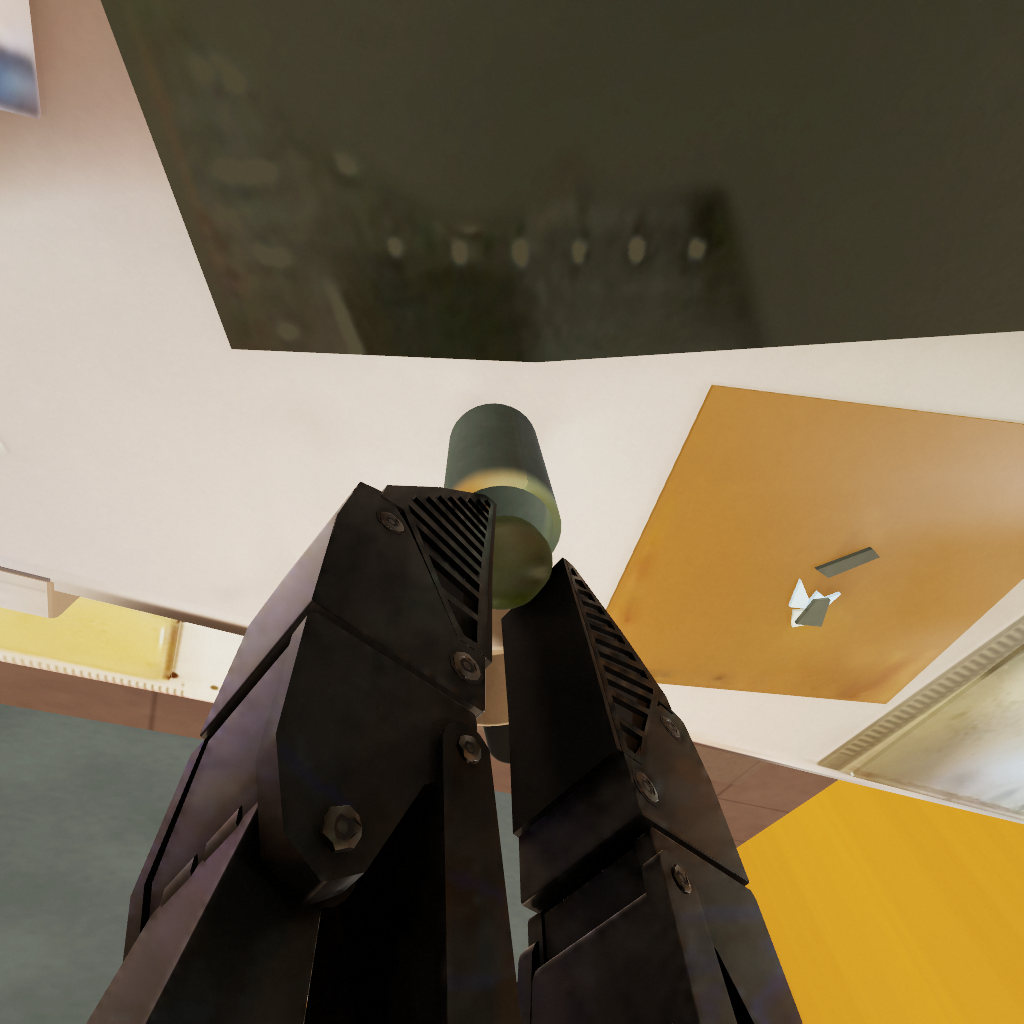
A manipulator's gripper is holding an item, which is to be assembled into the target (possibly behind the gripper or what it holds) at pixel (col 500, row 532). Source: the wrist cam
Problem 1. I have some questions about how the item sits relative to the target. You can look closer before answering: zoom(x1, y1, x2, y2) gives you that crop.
zoom(430, 420, 610, 600)
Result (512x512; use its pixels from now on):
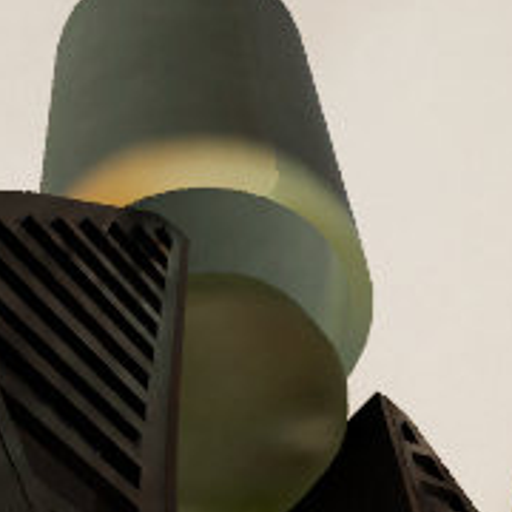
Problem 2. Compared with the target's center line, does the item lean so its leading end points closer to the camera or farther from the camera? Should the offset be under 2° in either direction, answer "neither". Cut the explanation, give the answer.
farther
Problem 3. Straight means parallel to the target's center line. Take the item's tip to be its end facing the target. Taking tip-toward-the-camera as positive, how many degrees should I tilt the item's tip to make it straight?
14 degrees
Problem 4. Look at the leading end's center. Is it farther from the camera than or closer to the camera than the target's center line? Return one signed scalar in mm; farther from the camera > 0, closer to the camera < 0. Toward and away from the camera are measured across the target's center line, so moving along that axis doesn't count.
0
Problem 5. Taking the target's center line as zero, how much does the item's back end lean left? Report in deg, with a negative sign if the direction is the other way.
-10
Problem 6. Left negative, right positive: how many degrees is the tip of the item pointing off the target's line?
-10°
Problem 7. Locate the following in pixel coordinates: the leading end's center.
(206, 393)
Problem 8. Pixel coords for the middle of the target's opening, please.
(201, 319)
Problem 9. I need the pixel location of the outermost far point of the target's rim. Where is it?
(211, 437)
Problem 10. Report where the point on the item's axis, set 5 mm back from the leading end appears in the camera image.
(217, 413)
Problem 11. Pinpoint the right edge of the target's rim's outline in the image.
(352, 307)
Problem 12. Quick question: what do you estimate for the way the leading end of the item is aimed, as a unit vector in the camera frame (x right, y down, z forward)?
[-0.23, -0.30, 0.93]
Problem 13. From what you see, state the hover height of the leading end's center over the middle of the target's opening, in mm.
13
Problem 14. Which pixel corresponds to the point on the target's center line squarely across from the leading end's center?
(207, 392)
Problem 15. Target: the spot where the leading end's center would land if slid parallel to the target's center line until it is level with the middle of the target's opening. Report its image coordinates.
(200, 320)
